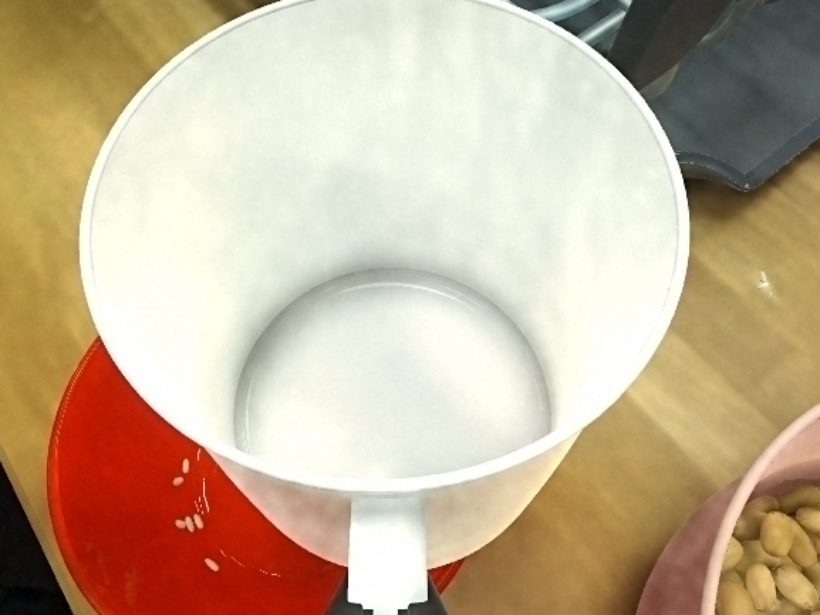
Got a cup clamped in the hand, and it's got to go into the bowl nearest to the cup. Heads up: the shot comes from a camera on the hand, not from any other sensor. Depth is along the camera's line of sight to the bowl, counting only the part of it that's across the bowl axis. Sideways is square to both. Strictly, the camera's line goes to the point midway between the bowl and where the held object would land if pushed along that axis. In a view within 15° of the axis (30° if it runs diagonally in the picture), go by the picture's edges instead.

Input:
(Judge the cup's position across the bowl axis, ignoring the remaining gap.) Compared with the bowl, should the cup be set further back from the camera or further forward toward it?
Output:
Further back
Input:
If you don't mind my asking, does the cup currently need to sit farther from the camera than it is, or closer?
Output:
farther
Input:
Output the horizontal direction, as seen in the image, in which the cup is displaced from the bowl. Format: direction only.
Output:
right
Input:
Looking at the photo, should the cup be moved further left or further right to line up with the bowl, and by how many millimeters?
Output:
Further left, 28.2 mm
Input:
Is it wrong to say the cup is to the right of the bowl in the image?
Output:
No
